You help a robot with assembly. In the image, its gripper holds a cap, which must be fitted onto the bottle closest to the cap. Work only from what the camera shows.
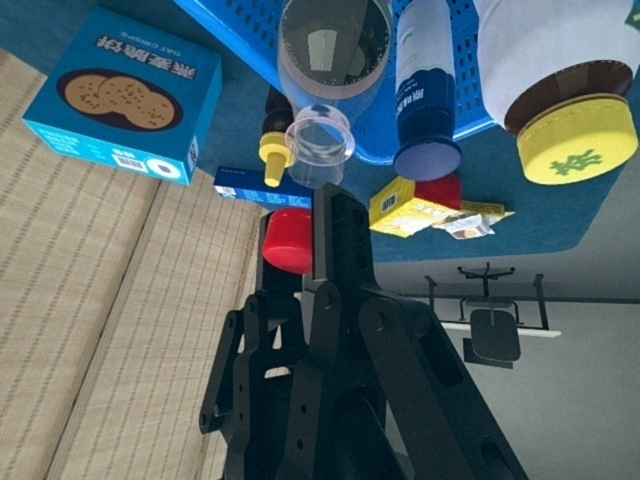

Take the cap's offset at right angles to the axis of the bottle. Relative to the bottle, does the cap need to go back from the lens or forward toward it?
Forward toward the lens, 6.3 mm.

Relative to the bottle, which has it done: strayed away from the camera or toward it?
away

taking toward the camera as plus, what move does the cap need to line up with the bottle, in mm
+6.3 mm

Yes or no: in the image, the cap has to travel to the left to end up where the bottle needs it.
No

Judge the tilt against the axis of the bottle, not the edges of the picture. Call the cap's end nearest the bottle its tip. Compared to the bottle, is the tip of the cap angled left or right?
Right.

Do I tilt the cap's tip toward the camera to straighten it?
Yes.

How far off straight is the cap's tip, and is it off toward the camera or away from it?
8°, away from the camera
